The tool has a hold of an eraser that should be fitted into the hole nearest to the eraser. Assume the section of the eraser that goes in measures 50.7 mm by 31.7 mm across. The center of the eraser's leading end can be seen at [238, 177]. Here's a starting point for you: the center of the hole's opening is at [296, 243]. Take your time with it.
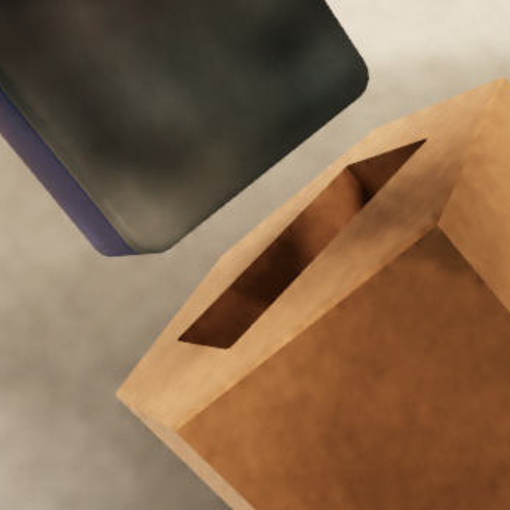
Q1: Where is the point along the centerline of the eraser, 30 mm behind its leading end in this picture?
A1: [133, 30]
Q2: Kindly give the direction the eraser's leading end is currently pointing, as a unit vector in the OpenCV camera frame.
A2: [0.56, 0.79, 0.26]
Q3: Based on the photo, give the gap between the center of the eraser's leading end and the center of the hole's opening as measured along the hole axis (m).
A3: 0.017 m
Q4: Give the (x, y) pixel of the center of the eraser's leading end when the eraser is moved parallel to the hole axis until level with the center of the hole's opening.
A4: [300, 246]
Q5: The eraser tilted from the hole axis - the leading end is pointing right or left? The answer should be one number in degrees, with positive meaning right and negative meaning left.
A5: -6
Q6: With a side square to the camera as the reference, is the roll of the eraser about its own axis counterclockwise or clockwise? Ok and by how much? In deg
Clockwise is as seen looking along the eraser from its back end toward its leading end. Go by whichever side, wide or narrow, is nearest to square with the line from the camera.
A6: counterclockwise, 21 degrees
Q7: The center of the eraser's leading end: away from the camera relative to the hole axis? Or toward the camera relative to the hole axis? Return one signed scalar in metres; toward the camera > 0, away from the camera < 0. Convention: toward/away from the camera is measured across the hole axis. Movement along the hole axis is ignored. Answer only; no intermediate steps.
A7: 0.004
